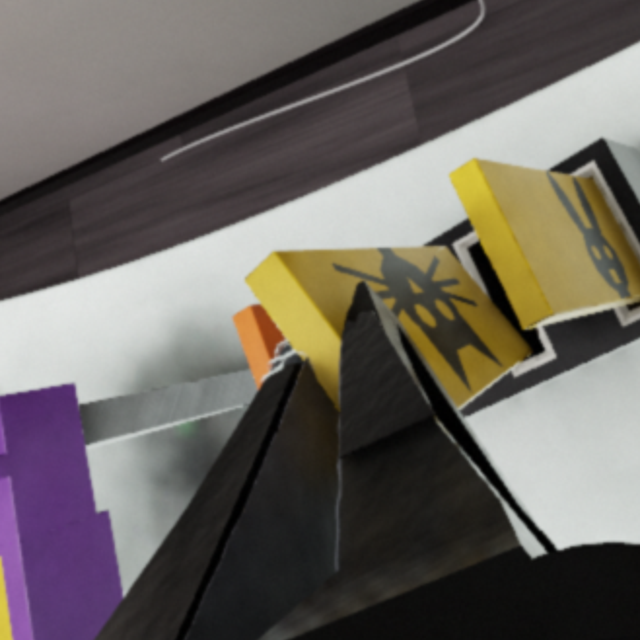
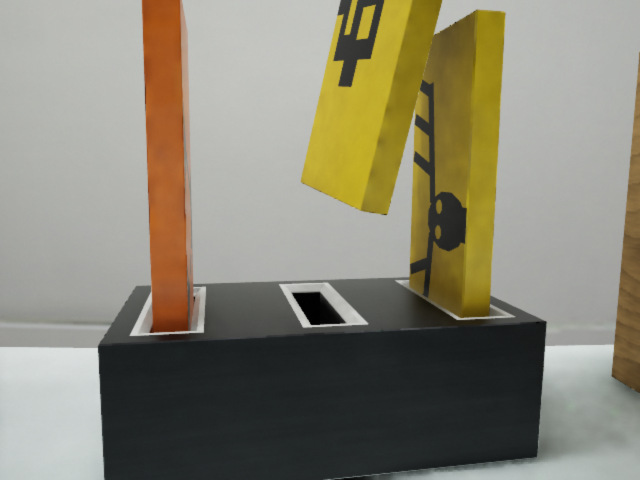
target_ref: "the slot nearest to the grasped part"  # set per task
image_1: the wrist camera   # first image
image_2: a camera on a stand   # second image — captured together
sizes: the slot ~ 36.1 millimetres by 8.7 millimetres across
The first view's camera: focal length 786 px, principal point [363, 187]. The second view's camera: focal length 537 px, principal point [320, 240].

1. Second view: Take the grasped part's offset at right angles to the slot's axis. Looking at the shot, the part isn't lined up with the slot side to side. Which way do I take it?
Left
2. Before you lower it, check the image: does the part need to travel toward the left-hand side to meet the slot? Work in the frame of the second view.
Yes
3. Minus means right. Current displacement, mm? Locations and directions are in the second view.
-4.9 mm
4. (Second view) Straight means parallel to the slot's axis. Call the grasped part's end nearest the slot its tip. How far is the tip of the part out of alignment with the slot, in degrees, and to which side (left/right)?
12.4 degrees, left
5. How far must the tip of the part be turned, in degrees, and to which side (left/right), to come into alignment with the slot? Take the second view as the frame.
12.4 degrees, right
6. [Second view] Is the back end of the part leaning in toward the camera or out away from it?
toward
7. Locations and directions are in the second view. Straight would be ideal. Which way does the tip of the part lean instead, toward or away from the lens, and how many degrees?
Away from the lens, 3.3°
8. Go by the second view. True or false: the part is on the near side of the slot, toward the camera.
True
